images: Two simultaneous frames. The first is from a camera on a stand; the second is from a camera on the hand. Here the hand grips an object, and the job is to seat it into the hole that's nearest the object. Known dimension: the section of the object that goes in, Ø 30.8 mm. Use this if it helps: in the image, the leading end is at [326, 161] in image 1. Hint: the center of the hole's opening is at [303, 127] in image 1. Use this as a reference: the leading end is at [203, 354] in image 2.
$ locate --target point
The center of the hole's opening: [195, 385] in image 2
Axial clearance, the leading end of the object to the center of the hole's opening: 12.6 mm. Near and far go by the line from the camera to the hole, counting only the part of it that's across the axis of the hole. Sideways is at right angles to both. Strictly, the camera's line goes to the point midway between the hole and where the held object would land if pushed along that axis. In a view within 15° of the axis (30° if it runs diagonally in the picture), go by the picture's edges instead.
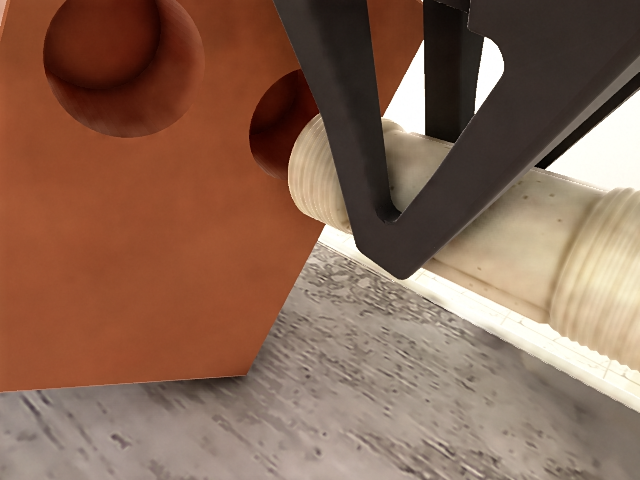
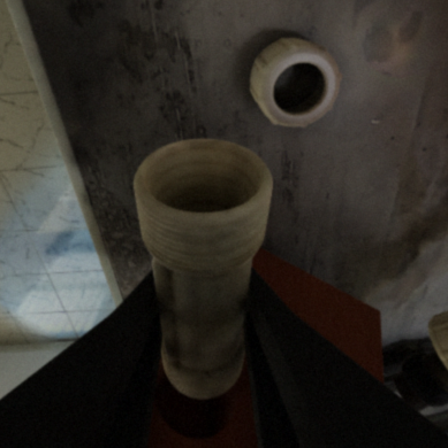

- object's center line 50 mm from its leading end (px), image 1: [495, 225]
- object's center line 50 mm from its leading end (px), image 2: [203, 273]
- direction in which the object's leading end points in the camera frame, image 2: [-0.01, 0.81, 0.59]
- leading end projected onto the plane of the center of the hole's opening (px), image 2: [195, 371]
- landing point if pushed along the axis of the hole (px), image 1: [303, 142]

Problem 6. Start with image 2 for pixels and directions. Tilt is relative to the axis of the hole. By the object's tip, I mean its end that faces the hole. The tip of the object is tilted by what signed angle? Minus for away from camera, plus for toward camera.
-12°

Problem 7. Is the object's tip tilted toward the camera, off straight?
No.

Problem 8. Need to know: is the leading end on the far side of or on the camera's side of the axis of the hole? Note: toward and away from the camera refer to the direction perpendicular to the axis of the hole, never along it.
far side

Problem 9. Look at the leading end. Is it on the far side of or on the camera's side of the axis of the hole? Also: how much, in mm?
far side, 4.4 mm

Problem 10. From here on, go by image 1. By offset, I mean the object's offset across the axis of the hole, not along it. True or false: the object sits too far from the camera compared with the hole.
True

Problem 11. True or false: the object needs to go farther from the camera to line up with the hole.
False
